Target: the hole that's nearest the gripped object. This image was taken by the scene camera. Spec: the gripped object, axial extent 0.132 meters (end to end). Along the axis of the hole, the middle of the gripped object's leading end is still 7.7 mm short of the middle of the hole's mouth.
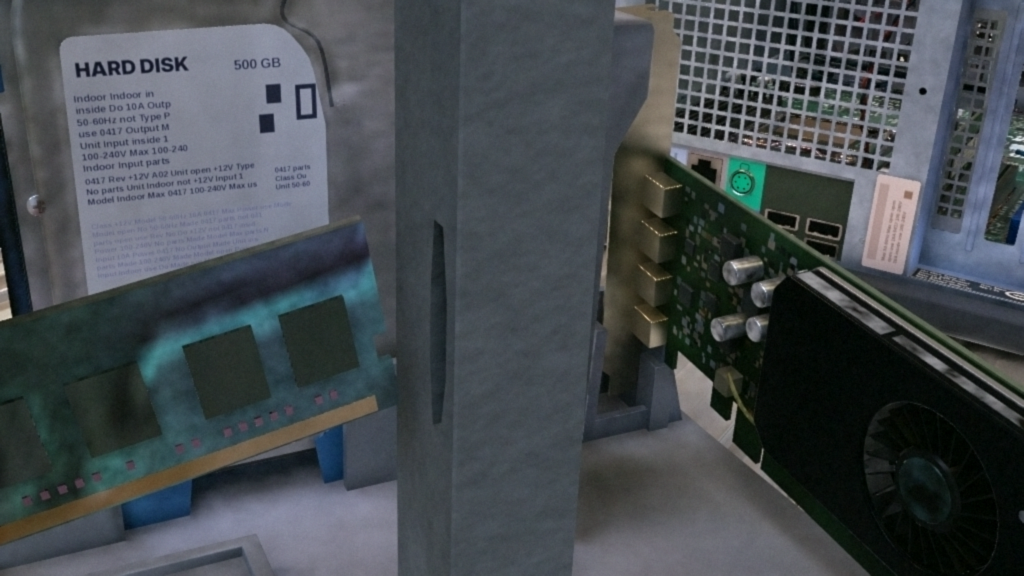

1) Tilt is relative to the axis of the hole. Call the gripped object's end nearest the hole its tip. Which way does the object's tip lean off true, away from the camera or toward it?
Toward

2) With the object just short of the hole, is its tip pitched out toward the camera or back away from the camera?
Out toward the camera
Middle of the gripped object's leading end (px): (381, 313)
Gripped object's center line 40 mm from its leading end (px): (94, 406)

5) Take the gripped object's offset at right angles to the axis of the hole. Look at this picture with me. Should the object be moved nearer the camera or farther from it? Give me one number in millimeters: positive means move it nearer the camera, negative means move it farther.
+0.8 mm

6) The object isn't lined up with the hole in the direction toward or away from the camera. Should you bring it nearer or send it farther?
Nearer
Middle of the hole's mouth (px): (438, 331)
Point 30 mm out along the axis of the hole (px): (229, 367)
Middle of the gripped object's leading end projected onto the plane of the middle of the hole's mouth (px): (431, 305)

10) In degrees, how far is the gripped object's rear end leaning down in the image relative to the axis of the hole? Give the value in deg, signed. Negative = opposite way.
+8.7
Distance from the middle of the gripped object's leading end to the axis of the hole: 4.0 mm
